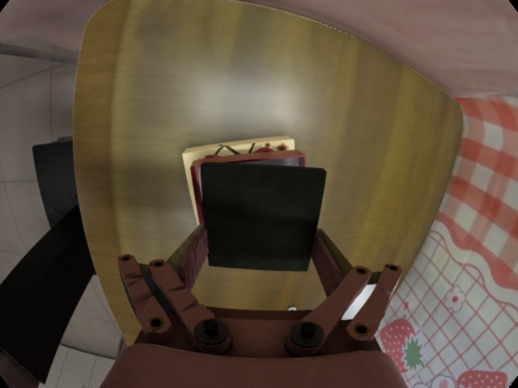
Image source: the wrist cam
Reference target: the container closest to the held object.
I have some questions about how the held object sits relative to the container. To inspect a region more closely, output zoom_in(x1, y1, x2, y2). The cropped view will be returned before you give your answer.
zoom_in(140, 110, 360, 330)
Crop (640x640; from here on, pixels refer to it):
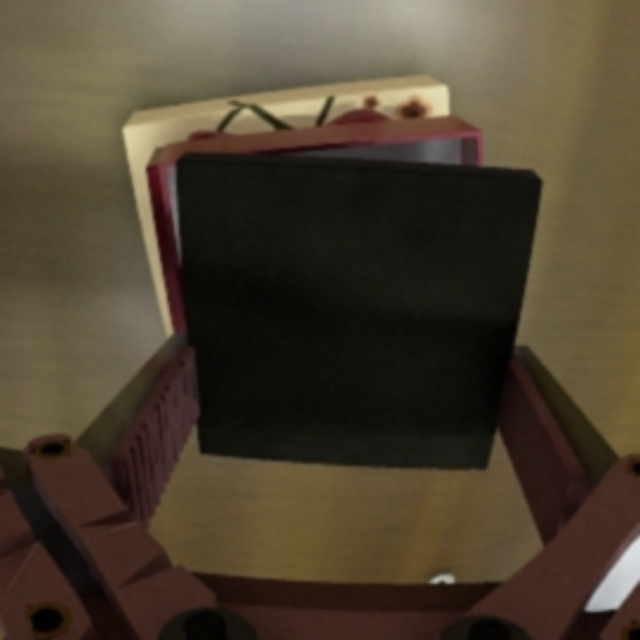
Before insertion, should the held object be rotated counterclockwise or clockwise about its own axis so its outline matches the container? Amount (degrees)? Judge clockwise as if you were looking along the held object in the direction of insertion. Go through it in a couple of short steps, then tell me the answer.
Across its leading end, its midline runs from (193, 311) to (509, 328)
Matched to the container, that would run from (195, 324) to (511, 315)
So it's rolled about 6° clockwise
=> 6° counterclockwise
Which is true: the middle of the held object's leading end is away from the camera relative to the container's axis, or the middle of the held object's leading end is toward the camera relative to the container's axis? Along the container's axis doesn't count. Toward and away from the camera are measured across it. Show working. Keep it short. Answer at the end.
Leading end at (351, 321), container at (335, 299)
Gap along the axis ≈ 18.5 mm
Pushed straight in, it lands at (338, 287)
Its miss has a component of 10.3 px toward the camera
Scale that way ≈ 3.31 px/mm
Offset = 10.3 / 3.31 = 3.1 mm
=> Toward
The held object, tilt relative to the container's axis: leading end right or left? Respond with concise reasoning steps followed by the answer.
Leading end at (351, 321)
10 mm back along its center line: (349, 343)
If it were straight, that would be at (359, 342)
The difference has a component of 9.2 px left
At about 4.44 px/mm, that's 9.2 / 4.44 = 2.1 mm
Its back end leans asin(2.1 / 10) = 12° that way, so its leading end points right
=> Right
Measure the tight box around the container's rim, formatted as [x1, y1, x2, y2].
[163, 135, 478, 437]
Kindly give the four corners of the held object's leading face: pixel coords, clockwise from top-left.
(184, 150), (535, 169), (483, 452), (205, 436)
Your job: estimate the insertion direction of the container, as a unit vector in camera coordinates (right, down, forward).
[-0.18, -0.38, 0.91]
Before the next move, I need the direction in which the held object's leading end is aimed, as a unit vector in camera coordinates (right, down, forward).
[0.04, -0.39, 0.92]
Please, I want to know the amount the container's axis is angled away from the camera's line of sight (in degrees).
29
